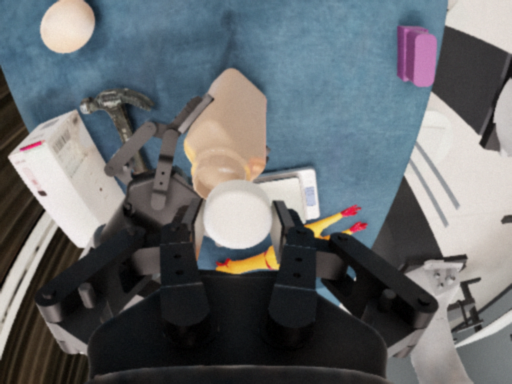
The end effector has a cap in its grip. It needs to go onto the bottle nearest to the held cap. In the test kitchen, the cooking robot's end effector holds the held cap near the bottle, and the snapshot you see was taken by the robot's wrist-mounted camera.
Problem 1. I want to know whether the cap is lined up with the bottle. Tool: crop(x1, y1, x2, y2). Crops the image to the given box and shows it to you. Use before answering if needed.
crop(150, 120, 320, 290)
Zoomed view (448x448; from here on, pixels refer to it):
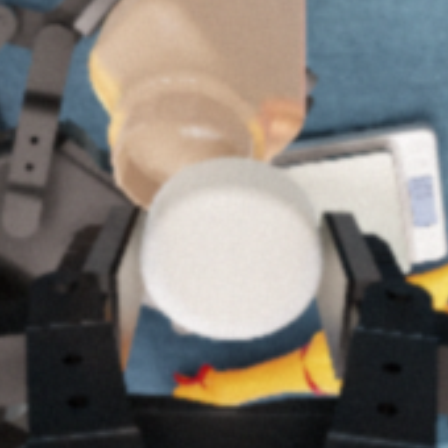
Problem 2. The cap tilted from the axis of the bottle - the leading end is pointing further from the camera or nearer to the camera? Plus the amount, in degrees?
16° further
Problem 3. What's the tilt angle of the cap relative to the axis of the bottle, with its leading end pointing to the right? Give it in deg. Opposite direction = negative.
-2
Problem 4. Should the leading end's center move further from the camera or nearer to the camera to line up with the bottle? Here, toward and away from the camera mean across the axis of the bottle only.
Nearer
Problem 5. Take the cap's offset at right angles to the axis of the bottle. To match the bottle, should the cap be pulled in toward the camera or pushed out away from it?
Pulled in
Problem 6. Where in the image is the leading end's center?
(232, 234)
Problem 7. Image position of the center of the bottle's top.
(180, 172)
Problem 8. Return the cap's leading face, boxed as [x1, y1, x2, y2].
[146, 155, 317, 302]
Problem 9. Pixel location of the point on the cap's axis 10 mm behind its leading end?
(231, 258)
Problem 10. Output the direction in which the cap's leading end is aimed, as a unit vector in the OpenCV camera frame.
[-0.04, -0.48, 0.88]
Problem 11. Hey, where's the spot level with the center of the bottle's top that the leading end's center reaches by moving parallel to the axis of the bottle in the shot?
(237, 189)
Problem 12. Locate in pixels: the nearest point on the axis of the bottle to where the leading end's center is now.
(171, 217)
